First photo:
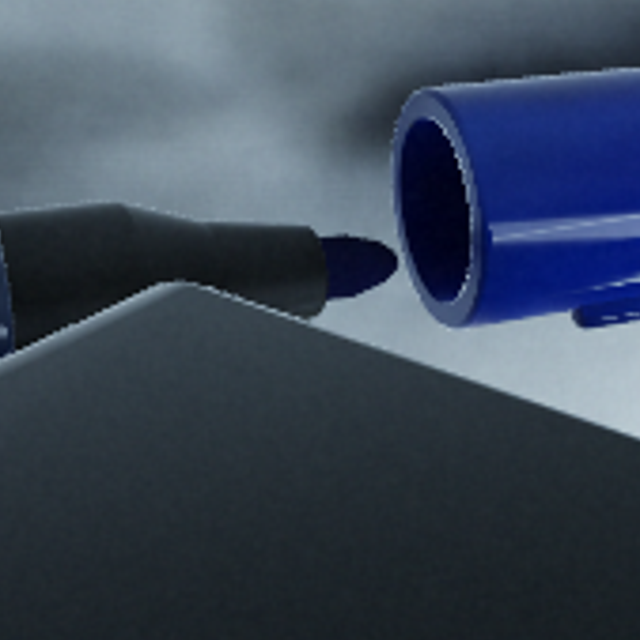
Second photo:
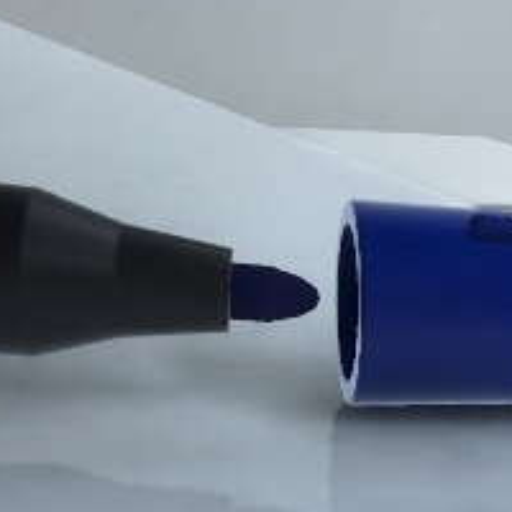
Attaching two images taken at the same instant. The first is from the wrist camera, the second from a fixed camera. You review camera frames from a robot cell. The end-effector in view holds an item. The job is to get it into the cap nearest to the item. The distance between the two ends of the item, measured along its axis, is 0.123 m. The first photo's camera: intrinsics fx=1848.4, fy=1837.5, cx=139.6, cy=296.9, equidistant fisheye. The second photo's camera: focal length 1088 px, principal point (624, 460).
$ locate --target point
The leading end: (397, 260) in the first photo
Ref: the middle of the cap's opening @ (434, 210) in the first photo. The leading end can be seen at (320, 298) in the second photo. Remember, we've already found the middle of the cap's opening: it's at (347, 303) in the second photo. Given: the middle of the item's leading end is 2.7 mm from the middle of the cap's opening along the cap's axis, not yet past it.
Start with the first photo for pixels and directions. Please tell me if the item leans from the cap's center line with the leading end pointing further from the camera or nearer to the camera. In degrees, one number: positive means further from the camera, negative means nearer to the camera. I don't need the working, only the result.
4.9
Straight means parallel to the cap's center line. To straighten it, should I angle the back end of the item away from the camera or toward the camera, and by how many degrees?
Away from the camera, 4.9 degrees
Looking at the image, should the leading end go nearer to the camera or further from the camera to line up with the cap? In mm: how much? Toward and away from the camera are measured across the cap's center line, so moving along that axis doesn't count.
2 mm nearer
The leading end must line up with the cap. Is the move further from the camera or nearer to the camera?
nearer
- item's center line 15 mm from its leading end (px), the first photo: (203, 283)
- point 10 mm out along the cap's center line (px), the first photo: (303, 228)
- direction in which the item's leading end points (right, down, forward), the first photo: [0.95, -0.11, 0.29]
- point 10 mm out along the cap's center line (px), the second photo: (224, 299)
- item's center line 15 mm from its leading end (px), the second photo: (122, 281)
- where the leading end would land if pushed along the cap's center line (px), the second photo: (353, 299)
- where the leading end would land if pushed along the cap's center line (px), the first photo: (431, 255)
